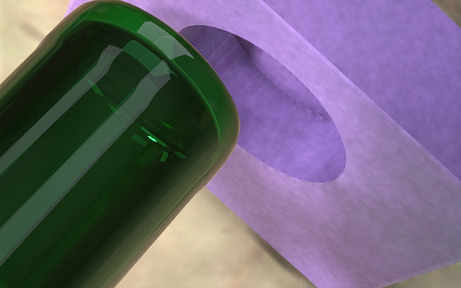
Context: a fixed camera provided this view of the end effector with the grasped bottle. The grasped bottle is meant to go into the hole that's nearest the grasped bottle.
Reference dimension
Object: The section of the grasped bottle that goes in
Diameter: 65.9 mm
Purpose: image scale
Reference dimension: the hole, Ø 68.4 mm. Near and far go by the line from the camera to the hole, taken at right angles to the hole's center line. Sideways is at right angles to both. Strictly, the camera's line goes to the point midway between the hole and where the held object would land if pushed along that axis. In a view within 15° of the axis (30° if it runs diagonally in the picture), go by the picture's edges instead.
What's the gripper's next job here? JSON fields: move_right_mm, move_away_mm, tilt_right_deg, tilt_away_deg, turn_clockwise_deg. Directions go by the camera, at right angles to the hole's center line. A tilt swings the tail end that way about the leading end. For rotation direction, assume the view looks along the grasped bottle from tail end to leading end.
{"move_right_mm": 29.0, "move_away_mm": 1.9, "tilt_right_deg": 0, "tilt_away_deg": 0, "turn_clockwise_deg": 0}
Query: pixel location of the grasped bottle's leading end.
(166, 69)
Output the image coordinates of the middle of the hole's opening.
(256, 107)
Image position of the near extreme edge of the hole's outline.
(293, 73)
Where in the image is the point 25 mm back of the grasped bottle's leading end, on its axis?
(113, 125)
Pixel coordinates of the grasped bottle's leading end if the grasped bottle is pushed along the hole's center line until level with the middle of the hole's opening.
(190, 43)
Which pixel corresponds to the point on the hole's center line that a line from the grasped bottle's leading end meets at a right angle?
(233, 133)
